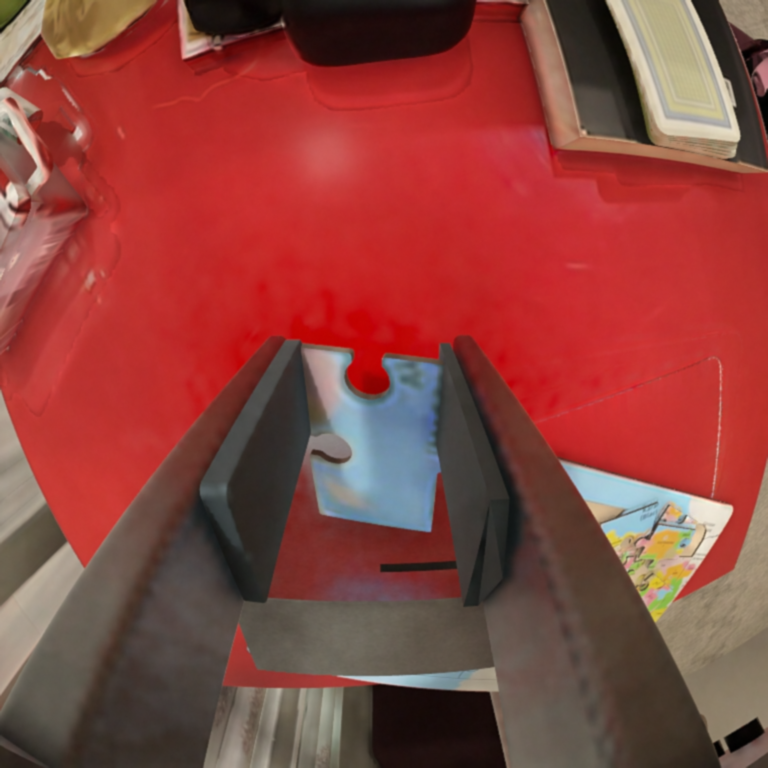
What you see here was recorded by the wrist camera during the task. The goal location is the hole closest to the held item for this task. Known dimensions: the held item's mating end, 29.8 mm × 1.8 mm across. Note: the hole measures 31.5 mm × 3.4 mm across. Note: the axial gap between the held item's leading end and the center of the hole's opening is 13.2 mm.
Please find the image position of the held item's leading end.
(373, 522)
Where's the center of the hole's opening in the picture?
(437, 565)
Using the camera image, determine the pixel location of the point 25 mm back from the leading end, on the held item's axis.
(372, 454)
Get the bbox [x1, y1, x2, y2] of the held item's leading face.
[319, 509, 429, 535]
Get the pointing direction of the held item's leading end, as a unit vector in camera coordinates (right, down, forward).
[-0.01, 0.83, 0.55]
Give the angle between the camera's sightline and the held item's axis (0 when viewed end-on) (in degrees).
36
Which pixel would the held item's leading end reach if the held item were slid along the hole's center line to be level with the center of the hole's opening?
(374, 559)
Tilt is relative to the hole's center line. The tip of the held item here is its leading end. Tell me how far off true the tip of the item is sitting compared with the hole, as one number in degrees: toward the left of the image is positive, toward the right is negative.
2°
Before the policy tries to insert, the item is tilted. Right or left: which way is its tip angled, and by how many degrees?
Left, 2 degrees
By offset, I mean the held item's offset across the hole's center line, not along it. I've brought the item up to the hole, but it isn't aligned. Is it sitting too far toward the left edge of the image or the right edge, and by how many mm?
The left edge, 17 mm
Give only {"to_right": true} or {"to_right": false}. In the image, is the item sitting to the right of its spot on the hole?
{"to_right": false}
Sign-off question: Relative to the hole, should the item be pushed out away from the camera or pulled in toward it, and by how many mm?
In toward the camera, 2 mm
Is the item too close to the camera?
No.
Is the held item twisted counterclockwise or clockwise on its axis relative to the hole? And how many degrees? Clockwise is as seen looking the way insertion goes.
14° clockwise
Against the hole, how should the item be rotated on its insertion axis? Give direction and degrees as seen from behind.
Anticlockwise 14°
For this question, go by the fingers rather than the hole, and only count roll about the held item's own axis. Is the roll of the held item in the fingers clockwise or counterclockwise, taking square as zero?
Clockwise
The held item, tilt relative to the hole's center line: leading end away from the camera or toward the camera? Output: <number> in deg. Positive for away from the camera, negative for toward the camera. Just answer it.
17
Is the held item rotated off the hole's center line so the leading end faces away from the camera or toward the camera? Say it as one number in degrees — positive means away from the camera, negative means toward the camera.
17
